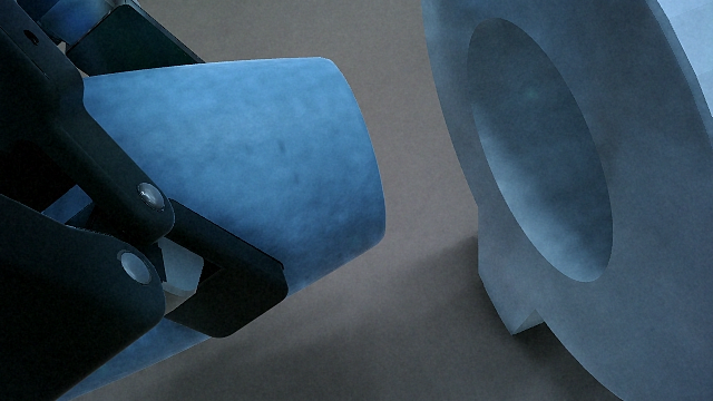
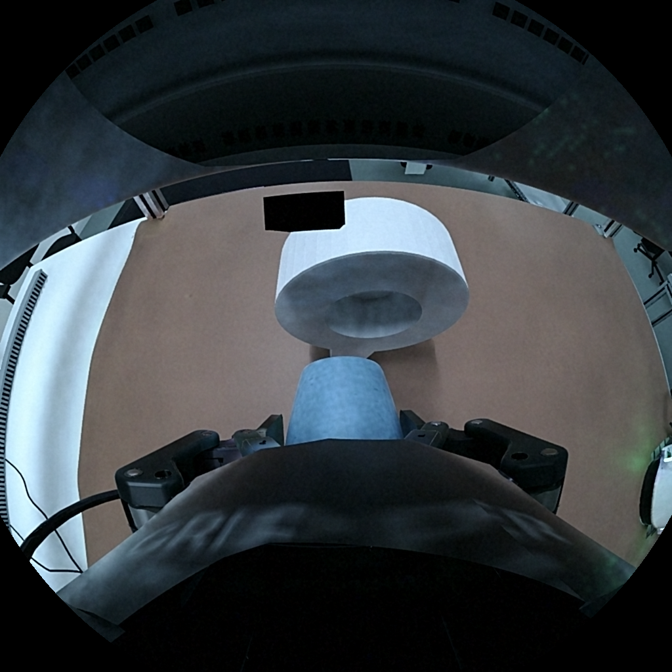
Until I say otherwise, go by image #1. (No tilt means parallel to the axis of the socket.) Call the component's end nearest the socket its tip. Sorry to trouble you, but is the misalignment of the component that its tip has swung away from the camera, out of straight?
Yes
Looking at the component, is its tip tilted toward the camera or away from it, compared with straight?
away
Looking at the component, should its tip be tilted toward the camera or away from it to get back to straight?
toward
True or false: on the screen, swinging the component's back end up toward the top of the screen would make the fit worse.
True
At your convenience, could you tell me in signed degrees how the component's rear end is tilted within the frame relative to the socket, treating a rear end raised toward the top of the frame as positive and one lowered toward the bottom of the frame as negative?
+3.9°
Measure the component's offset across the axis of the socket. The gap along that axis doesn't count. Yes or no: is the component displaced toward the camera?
No
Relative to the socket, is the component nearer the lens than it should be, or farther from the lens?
Farther
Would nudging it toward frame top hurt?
Yes
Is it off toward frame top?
Yes
